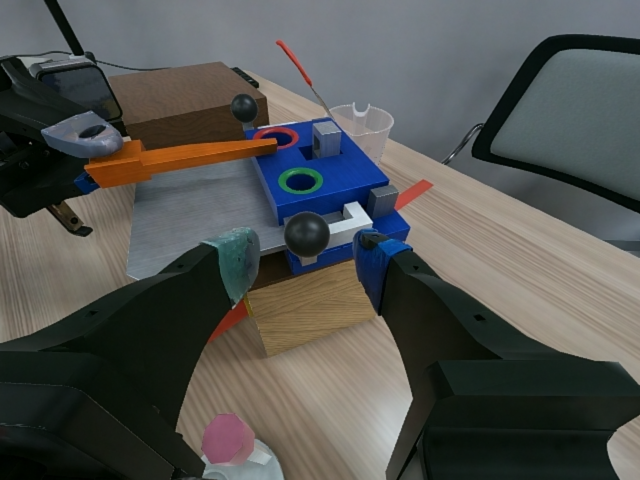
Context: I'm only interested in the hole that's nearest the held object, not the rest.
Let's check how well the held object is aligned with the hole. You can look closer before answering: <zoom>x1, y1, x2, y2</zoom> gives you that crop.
<zoom>220, 70, 330, 180</zoom>
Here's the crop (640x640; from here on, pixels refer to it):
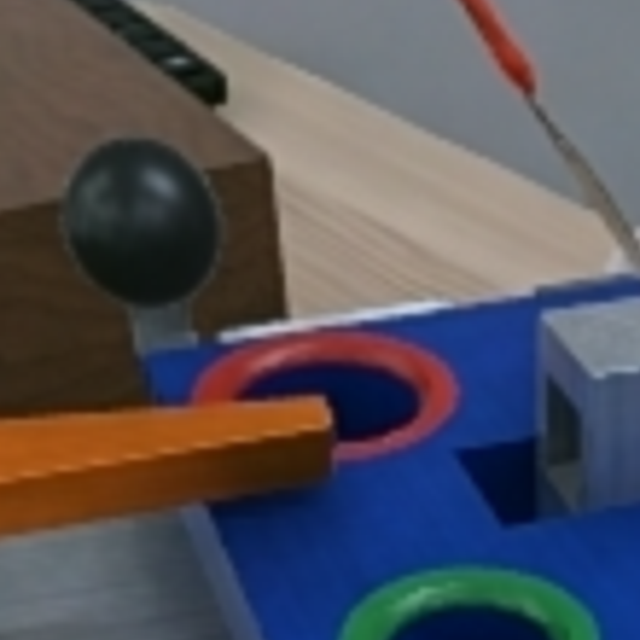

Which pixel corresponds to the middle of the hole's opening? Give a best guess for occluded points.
x=563, y=442

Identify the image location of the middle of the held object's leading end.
x=330, y=438

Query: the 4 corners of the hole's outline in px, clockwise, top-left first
x=549, y=376, x=580, y=417, x=577, y=508, x=548, y=466

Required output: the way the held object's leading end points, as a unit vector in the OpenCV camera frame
[0.92, -0.26, 0.28]

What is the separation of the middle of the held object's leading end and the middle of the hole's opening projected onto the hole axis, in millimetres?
26.5 mm

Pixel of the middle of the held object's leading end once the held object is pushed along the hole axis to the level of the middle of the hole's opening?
x=548, y=401

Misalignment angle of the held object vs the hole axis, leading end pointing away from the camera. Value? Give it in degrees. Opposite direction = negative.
1

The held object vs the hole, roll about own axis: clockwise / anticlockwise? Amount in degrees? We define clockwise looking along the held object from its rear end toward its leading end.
Can't tell exactly from this view: somewhere between 42 degrees clockwise and 5 degrees clockwise. A closer look or another angle would help.

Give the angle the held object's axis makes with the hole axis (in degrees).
1 degree

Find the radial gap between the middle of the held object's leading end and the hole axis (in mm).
5.7 mm
